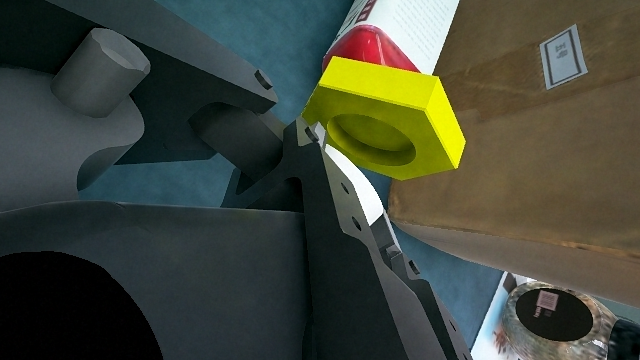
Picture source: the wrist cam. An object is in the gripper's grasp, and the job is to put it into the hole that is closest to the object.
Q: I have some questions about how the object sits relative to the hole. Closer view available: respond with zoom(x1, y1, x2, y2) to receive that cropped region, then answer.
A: zoom(290, 30, 500, 240)
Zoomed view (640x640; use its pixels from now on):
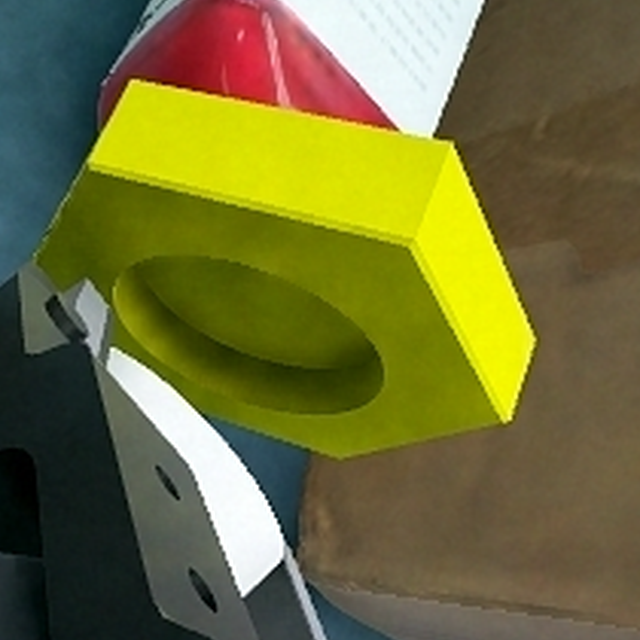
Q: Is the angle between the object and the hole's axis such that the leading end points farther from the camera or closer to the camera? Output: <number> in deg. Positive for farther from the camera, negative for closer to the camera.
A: +1
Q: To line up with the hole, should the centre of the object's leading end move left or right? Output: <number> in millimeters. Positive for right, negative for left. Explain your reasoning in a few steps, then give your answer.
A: Leading end at [173, 456], hole at [241, 344]
Gap along the axis ≈ 20.6 mm
Pushed straight in, it lands at [226, 335]
Its miss has a component of 17.1 px left
Scale that way ≈ 6.72 px/mm
Offset = 17.1 / 6.72 = 2.5 mm
=> +2.5
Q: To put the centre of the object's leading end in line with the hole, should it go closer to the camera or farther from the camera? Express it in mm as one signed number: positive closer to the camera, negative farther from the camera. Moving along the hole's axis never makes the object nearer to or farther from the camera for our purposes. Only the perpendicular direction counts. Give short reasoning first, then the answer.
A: Leading end at [173, 456], hole at [241, 344]
Gap along the axis ≈ 20.6 mm
Pushed straight in, it lands at [226, 335]
Its miss has a component of 2.4 px closer to the camera
Scale that way ≈ 3.03 px/mm
Offset = 2.4 / 3.03 = 0.8 mm
=> -0.8
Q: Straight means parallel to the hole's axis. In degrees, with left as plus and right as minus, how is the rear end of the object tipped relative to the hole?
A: +23°
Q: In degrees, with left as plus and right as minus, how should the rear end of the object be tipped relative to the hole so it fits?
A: -23°
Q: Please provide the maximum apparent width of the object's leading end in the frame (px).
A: 293
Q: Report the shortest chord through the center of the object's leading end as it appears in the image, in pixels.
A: 82
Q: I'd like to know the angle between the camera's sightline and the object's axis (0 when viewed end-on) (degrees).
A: 74
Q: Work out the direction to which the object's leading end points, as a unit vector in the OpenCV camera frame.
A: [0.73, -0.65, 0.20]
